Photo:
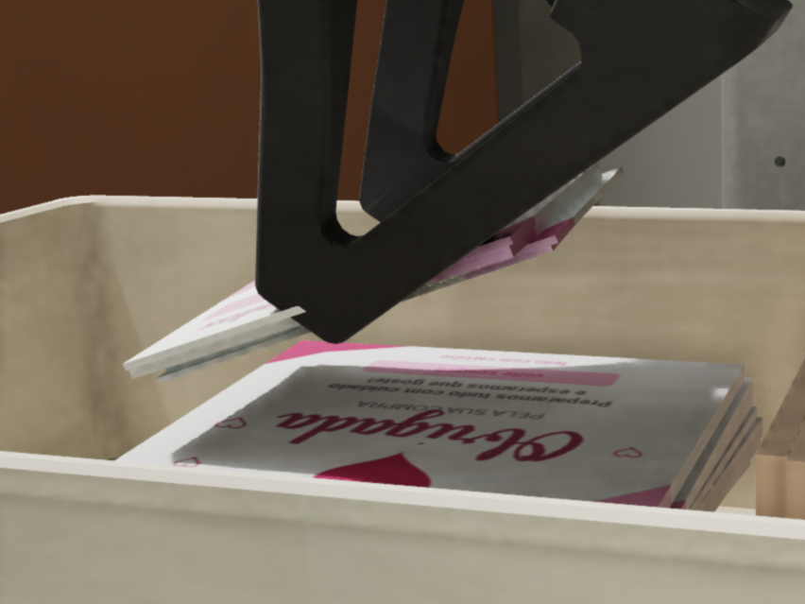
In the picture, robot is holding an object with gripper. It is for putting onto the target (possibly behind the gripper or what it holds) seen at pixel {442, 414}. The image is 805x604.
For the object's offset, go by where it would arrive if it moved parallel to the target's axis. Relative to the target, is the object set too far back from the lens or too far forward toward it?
Too far back from the lens, 3.0 mm.
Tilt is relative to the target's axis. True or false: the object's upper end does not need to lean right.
false
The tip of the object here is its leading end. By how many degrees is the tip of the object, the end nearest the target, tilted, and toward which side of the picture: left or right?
18° to the right
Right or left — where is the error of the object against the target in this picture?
Left
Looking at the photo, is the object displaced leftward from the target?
Yes
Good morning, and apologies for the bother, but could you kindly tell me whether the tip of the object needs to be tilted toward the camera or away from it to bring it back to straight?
Away
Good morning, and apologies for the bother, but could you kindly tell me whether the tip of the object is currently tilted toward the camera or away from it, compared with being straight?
Toward
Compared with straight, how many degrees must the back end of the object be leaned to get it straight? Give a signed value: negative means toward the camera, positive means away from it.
-6°
